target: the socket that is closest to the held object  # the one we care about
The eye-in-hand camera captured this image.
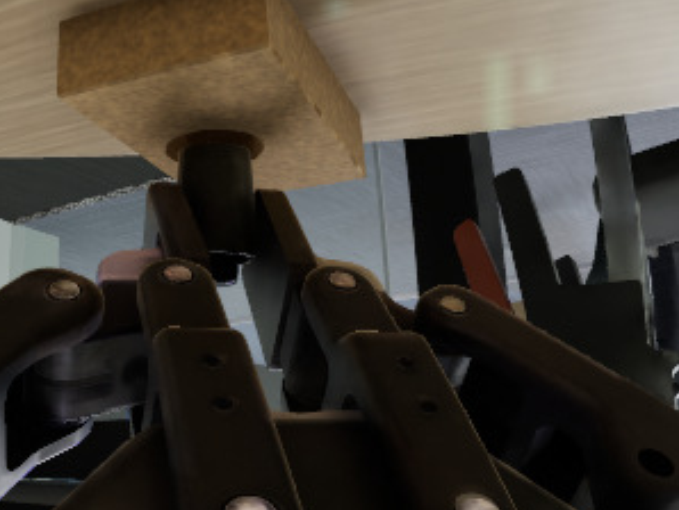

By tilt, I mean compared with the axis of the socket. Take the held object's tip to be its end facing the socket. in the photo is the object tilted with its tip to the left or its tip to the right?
right
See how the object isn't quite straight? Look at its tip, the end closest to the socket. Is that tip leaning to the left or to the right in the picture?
Right
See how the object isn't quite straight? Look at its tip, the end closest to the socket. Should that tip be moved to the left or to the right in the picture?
Left
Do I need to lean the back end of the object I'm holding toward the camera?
Yes.
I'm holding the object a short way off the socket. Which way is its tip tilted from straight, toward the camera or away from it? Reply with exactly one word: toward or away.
toward
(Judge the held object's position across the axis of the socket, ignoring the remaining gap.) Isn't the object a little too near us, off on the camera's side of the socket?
Yes
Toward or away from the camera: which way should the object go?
Away from the camera
